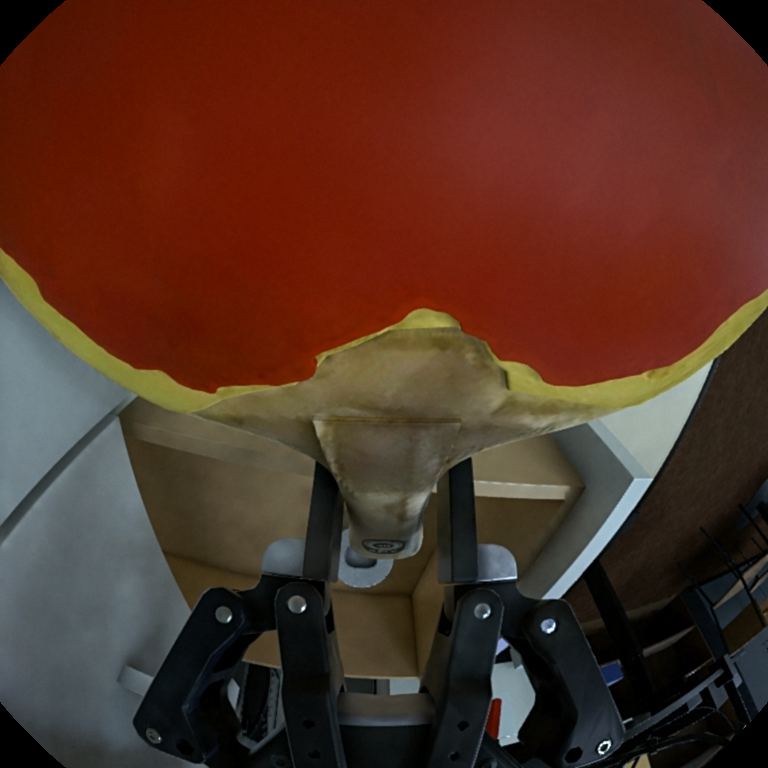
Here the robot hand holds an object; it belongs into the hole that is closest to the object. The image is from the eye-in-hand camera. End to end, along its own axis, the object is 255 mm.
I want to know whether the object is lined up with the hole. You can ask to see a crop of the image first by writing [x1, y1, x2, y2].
[320, 370, 530, 580]
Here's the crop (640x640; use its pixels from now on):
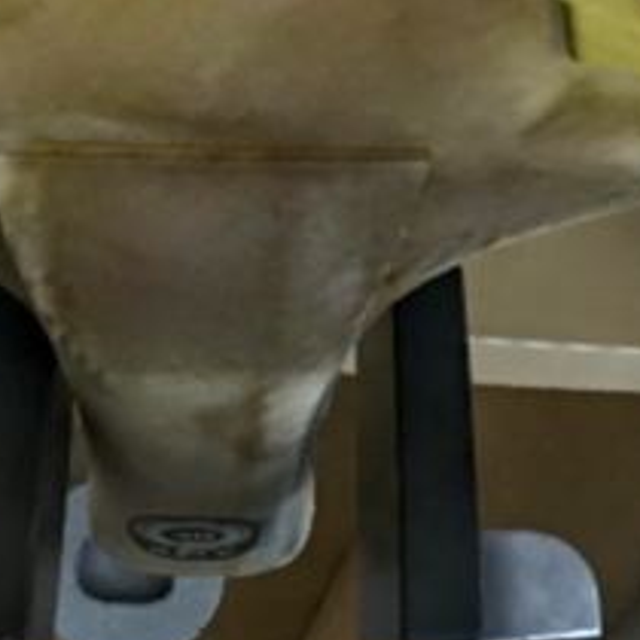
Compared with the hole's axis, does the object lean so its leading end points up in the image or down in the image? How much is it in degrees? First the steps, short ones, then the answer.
Leading end at [200, 498]
50 mm back along its center line: [213, 389]
If it were straight, that would be at [252, 457]
The difference has a component of 69.0 px up in the image
At about 9.34 px/mm, that's 69.0 / 9.34 = 7.4 mm
Its tail end leans asin(7.4 / 50) = 9° that way, so its leading end points down in the image
So: Down, 9°
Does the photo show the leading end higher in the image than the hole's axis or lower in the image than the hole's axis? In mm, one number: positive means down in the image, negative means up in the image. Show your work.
Leading end at [200, 498], hole at [126, 568]
Gap along the axis ≈ 205.8 mm
Pushed straight in, it lands at [134, 549]
Its miss has a component of 19.4 px up in the image
Scale that way ≈ 2.88 px/mm
Offset = 19.4 / 2.88 = 6.7 mm
So: -6.7
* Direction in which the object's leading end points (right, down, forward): [-0.02, 0.62, 0.78]
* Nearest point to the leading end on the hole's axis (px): [181, 542]
